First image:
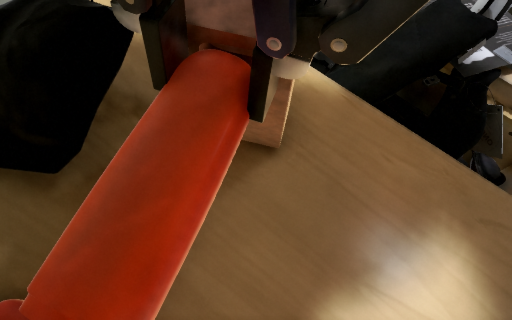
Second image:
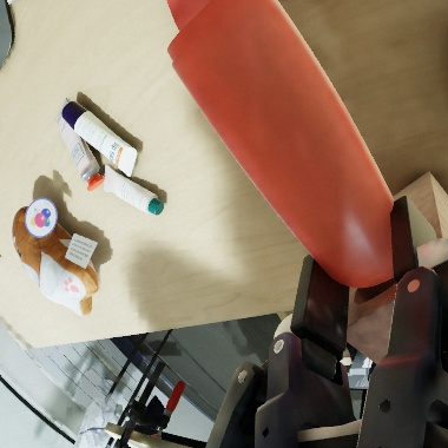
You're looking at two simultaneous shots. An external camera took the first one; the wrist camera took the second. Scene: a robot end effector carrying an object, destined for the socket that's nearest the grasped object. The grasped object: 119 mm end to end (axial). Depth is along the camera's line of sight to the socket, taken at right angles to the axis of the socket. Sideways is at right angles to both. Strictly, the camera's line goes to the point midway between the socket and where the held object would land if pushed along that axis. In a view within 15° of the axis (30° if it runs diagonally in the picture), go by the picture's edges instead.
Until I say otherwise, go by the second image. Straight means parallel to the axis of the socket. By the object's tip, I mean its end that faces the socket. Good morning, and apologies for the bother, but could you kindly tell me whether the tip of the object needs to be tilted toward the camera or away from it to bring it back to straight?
Toward

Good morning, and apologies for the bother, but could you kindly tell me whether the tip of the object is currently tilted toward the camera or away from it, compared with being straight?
Away

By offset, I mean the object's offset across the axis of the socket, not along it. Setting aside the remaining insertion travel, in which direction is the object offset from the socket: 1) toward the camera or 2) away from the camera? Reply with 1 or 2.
1

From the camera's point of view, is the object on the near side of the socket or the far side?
The near side.

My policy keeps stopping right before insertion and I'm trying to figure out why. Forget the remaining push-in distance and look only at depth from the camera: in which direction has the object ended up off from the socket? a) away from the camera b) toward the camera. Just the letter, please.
b

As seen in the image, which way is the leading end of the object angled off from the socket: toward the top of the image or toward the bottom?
bottom

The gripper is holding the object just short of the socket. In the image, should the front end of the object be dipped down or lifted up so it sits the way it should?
up
